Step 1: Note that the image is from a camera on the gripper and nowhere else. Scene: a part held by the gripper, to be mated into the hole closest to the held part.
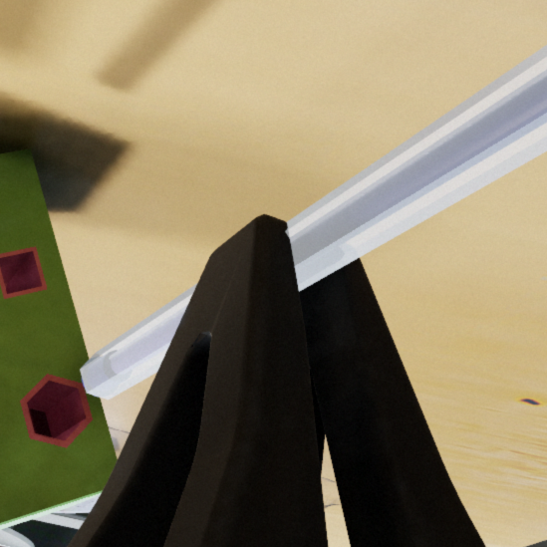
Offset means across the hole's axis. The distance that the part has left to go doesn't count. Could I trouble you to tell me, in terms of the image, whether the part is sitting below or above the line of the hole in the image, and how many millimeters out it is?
Above, 1.3 mm
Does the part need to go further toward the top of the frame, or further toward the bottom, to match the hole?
Further toward the bottom
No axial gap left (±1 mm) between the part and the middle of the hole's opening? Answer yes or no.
no
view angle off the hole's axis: 17.6 deg
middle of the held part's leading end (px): (99, 380)
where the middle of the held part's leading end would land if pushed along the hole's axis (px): (66, 403)
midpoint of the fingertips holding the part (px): (282, 246)
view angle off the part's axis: 24.4 deg
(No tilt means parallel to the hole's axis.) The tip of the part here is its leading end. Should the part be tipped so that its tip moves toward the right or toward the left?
Its tip should move toward the right.
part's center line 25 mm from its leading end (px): (157, 344)
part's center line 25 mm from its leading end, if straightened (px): (145, 347)
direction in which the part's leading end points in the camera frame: [-0.40, 0.44, 0.80]
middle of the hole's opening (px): (56, 410)
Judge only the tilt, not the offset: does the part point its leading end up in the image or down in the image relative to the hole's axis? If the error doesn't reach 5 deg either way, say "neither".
neither
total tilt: 4.5 deg
